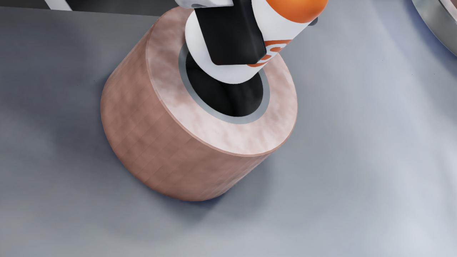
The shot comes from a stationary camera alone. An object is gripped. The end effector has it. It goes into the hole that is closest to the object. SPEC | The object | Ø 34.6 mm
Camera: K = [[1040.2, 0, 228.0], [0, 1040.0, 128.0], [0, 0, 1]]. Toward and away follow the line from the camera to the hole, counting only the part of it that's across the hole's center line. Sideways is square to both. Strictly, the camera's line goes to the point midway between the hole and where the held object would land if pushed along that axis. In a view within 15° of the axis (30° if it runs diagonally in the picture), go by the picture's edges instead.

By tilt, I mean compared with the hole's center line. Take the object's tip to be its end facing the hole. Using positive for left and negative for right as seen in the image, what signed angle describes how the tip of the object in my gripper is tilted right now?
4°
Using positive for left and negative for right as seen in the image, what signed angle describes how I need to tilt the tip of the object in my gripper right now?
-4°
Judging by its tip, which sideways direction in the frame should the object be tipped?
Right
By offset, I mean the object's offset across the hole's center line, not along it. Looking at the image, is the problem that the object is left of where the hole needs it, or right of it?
It's left of it.
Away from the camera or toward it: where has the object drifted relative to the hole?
Away from it
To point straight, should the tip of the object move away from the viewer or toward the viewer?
toward
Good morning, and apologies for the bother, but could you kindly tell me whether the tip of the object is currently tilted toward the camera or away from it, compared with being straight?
Away
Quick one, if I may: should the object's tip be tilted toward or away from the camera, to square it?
Toward
